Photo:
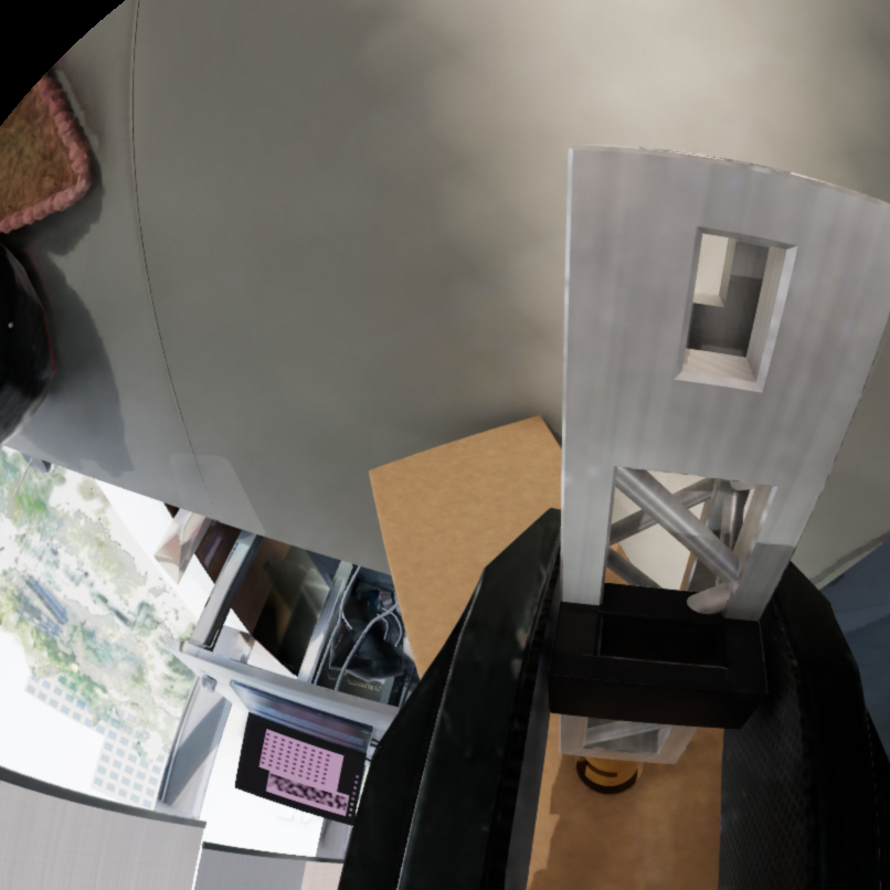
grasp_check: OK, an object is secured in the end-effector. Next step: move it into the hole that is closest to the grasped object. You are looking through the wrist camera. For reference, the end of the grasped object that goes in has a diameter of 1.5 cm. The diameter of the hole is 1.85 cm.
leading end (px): (608, 758)
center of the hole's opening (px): (609, 761)
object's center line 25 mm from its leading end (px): (619, 718)
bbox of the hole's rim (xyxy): [575, 729, 643, 794]
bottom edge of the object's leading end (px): (609, 787)
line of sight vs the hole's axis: 12°
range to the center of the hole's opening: 13.9 cm
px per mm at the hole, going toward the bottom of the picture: 3.5
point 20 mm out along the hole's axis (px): (614, 744)
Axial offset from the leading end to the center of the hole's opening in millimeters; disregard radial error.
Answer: Can't tell exactly from nearly end-on: about 2 to 17 mm. A look from the side would settle it.
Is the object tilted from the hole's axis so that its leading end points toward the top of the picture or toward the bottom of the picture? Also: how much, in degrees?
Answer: 7° down
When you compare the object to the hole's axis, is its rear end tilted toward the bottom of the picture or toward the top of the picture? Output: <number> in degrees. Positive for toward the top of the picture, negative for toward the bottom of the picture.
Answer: 7
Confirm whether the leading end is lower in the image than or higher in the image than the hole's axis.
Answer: lower
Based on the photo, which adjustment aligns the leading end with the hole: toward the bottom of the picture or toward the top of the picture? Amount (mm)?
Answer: 2 mm up
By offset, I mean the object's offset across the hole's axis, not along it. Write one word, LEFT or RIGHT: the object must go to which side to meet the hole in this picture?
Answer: RIGHT
